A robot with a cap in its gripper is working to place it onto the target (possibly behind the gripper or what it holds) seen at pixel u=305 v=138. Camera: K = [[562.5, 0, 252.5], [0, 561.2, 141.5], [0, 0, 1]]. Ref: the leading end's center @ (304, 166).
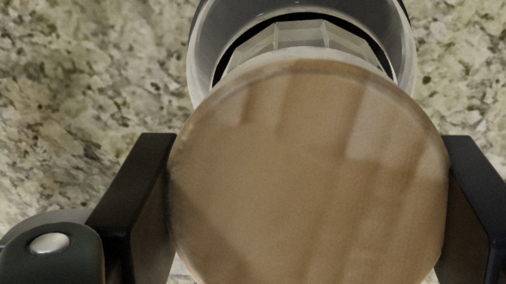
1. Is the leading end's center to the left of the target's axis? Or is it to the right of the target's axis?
Left

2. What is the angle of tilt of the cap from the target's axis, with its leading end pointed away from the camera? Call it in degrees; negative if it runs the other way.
+8

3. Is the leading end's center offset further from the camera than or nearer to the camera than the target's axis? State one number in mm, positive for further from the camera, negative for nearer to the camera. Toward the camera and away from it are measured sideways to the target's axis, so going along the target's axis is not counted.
+3.9
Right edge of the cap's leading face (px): (426, 157)
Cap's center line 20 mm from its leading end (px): (306, 201)
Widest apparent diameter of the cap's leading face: 240 px
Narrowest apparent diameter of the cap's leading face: 227 px
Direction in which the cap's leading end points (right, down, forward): [0.07, -0.26, 0.96]
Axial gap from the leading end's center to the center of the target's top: 5.7 mm
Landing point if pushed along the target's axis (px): (303, 154)
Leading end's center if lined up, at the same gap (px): (306, 148)
